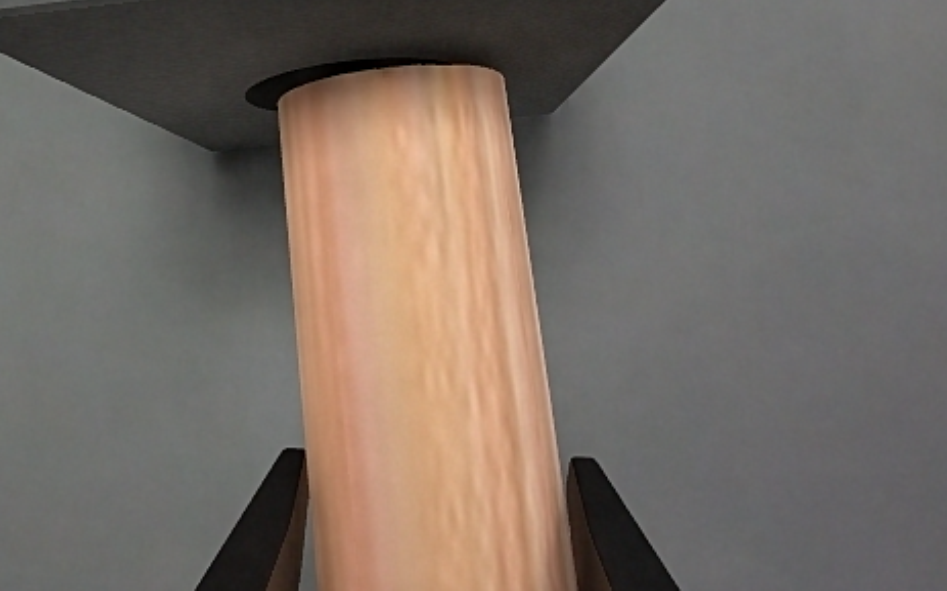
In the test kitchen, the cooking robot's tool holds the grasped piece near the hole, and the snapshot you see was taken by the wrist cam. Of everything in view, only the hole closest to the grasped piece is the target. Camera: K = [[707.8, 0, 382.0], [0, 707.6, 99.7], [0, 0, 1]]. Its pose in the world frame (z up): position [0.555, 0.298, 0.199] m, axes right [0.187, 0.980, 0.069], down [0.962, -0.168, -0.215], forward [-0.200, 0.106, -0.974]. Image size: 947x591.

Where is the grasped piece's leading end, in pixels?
(390, 92)

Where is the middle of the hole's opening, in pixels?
(357, 89)

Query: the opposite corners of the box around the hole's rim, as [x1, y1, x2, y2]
[244, 58, 467, 113]

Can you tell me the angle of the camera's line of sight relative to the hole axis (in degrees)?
77 deg

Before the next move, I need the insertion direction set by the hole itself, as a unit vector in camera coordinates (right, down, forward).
[-0.11, -0.97, 0.21]

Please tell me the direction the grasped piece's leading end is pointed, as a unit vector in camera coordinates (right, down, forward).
[-0.11, -0.98, 0.19]

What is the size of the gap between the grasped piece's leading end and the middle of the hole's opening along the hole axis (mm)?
2.4 mm

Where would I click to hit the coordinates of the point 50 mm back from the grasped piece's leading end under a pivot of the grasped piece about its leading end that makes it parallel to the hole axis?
(420, 364)

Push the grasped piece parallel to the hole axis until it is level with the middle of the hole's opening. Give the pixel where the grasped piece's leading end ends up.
(389, 81)

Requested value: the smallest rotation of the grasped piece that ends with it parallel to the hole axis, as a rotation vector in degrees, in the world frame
[0, -1, 0]

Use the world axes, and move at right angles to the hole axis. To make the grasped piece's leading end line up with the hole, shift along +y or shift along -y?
-y

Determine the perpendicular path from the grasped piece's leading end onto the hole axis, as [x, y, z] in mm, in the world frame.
[-0.5, -6.1, -4.8]

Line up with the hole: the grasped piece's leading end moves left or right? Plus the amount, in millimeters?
left, 6.5 mm

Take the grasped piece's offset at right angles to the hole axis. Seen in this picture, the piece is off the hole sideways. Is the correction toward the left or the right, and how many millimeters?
Toward the left, 6.5 mm

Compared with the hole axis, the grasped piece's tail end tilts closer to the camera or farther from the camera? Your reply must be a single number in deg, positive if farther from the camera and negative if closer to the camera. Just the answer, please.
1
